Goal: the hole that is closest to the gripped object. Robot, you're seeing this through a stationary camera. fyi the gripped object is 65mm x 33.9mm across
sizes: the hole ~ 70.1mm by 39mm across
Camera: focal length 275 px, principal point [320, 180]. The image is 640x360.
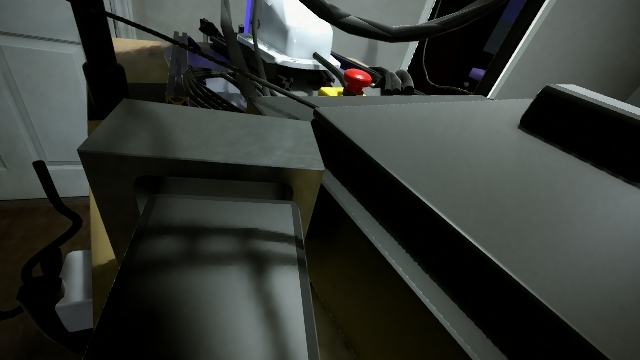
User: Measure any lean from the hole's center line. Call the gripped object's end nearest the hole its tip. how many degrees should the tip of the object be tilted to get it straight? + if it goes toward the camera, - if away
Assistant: -4°
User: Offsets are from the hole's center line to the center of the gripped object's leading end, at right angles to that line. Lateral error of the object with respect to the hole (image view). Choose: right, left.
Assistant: Right
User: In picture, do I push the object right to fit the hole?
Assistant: No
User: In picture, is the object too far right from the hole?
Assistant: Yes
